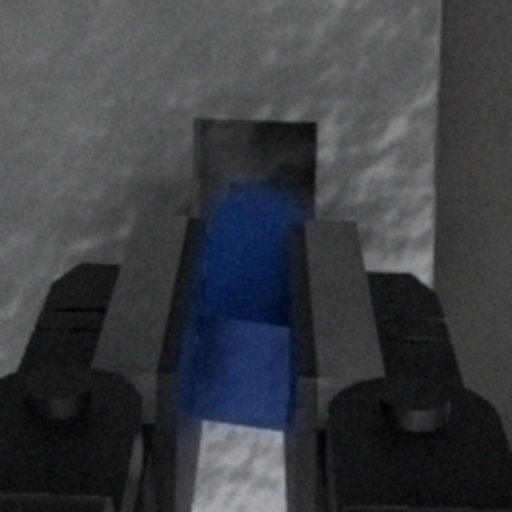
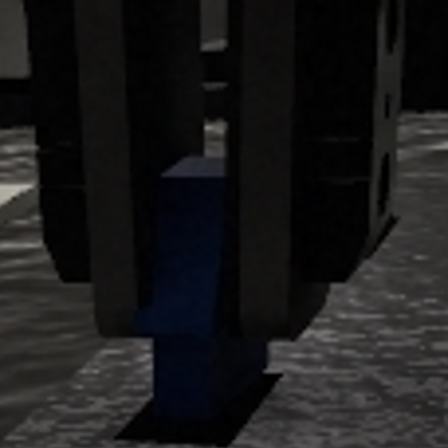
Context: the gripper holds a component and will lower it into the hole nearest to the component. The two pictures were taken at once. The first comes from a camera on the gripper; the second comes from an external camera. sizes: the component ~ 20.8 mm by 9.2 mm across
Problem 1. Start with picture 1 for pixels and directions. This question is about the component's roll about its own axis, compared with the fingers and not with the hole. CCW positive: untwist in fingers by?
+7°
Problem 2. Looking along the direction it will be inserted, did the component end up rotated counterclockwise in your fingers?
No
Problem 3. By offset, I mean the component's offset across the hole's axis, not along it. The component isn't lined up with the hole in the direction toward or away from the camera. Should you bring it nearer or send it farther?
Nearer
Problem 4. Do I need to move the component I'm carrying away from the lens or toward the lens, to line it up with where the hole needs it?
I need to move it toward the lens.
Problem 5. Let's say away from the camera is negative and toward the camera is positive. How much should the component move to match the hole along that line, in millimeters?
+3.6 mm
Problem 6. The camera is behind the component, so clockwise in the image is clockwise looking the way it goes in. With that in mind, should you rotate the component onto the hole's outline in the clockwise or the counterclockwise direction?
Rotate it in the counterclockwise direction.
